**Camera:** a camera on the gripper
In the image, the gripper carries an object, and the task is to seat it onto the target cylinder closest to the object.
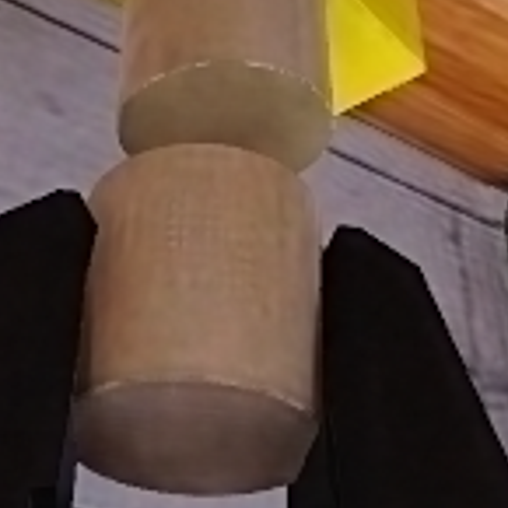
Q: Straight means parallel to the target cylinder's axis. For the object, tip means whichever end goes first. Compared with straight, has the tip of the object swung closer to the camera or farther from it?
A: farther

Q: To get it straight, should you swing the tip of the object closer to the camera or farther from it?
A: closer

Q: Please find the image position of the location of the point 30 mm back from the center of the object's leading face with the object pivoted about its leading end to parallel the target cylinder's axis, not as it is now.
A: (199, 457)

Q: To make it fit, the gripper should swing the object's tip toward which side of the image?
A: Left

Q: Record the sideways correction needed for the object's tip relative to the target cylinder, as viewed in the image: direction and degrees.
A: Left, 2°

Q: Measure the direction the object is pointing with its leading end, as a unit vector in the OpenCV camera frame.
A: [0.08, -0.80, 0.59]

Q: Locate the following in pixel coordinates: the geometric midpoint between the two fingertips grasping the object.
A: (198, 276)

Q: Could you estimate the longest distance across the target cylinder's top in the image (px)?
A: 218 px

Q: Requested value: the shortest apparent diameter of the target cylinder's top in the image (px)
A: 131 px

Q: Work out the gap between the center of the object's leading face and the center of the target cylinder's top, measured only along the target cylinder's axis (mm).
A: 13.1 mm

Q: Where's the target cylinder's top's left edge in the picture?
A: (115, 135)

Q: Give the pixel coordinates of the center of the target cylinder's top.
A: (224, 134)

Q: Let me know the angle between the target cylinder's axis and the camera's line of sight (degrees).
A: 53°

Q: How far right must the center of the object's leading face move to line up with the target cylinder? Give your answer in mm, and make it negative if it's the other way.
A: 2.7

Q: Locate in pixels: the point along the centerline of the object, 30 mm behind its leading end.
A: (190, 445)

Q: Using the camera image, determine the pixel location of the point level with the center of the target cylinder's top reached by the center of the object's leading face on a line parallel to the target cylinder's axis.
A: (203, 134)

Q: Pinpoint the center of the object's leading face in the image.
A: (202, 220)

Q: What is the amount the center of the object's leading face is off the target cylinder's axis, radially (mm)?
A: 2.7 mm
